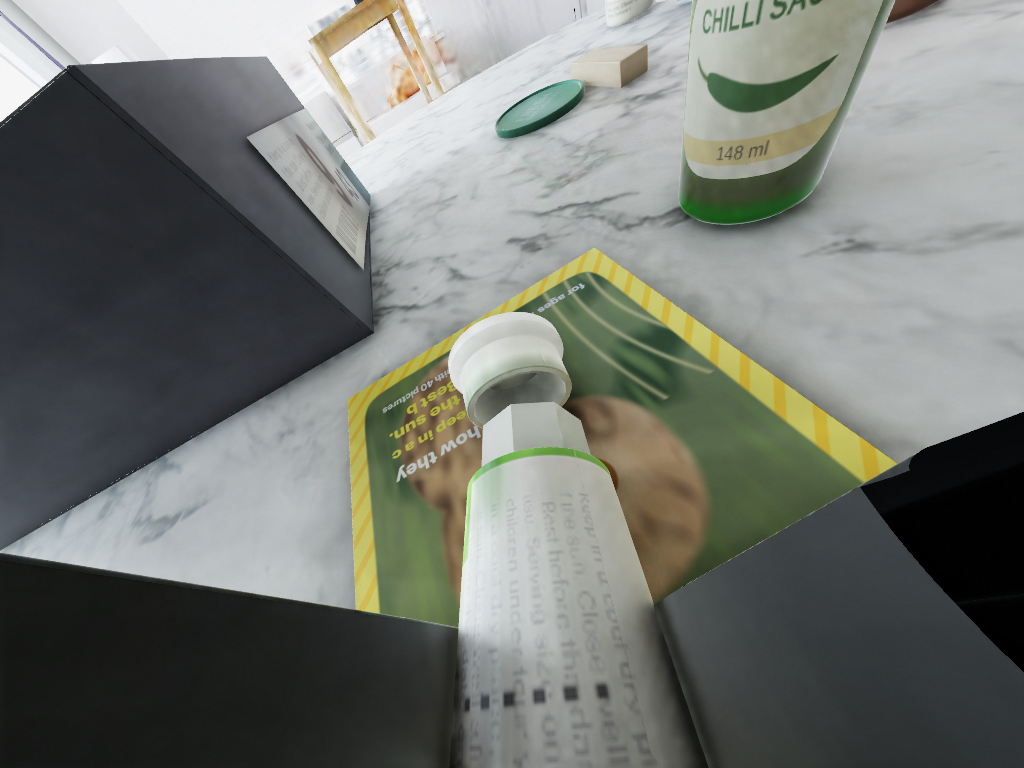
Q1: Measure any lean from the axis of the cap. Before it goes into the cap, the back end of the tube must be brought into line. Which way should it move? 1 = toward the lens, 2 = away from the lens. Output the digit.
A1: 2
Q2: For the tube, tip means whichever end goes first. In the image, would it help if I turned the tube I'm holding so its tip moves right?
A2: No
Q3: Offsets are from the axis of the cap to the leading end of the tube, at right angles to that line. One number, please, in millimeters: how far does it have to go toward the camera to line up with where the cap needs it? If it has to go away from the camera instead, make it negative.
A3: -2 mm
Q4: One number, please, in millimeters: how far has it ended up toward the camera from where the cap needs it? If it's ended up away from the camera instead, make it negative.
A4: +2 mm
